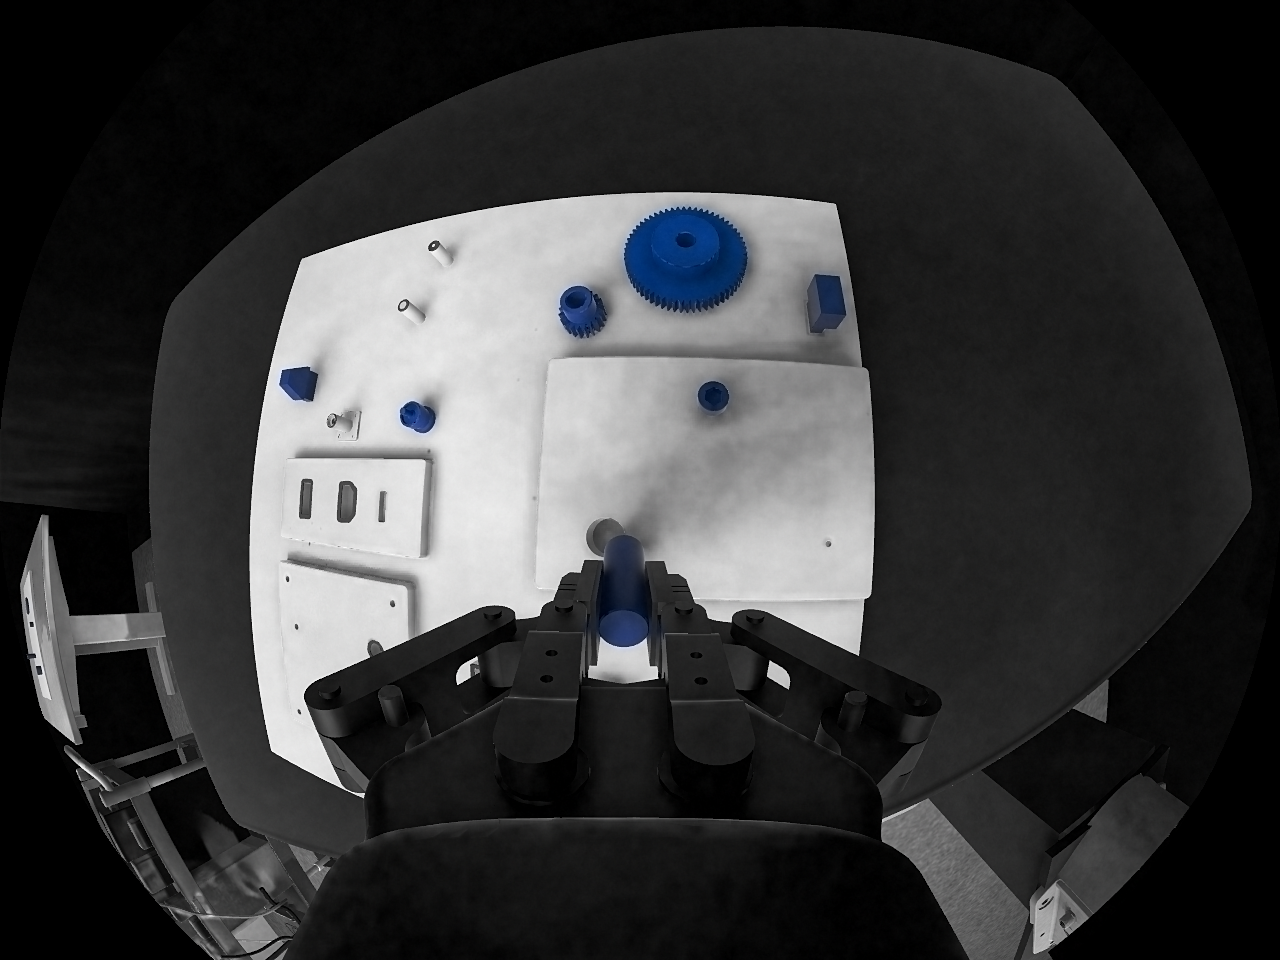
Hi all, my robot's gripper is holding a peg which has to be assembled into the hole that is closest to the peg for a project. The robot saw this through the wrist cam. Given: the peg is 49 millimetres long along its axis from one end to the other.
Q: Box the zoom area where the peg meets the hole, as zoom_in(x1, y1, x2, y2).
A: zoom_in(500, 440, 730, 670)
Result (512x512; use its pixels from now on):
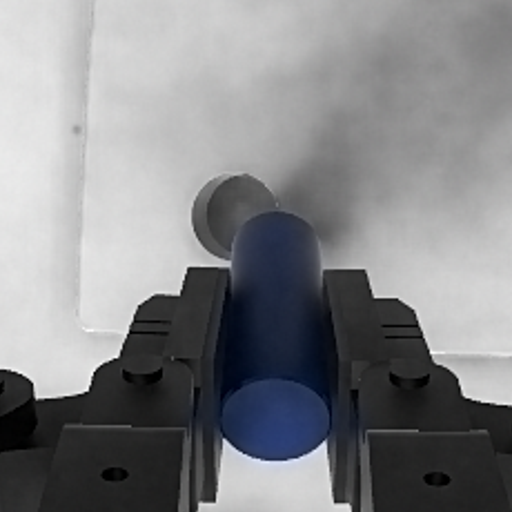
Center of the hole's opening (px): (235, 216)
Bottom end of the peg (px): (276, 249)
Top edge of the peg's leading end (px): (276, 210)
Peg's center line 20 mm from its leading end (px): (276, 309)
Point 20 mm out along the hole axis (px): (214, 219)
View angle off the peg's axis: 30°
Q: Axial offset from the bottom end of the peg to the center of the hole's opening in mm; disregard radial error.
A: Hard to tell when looking along the axis: about 0 to 20 mm. A look from the side would settle it.
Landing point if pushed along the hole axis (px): (281, 247)
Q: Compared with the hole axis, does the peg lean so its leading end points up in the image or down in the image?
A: Up
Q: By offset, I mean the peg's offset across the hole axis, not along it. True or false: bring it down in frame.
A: False
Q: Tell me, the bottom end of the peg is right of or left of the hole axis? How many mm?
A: Right, 9 mm
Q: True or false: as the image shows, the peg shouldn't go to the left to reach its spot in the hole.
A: False
